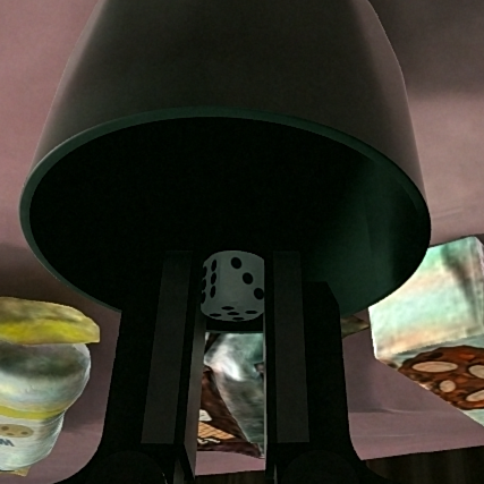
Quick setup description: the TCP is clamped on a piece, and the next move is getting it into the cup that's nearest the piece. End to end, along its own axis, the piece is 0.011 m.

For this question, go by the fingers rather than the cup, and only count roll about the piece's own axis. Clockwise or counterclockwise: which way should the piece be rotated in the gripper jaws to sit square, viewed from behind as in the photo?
Counterclockwise
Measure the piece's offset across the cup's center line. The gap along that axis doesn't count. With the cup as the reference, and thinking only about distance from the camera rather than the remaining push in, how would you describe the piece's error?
Further from the camera than the target
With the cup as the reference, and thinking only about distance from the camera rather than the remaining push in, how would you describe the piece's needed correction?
Closer to the camera
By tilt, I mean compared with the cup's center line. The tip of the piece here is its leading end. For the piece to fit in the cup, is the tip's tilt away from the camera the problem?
No
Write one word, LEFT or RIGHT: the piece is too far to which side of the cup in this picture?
RIGHT
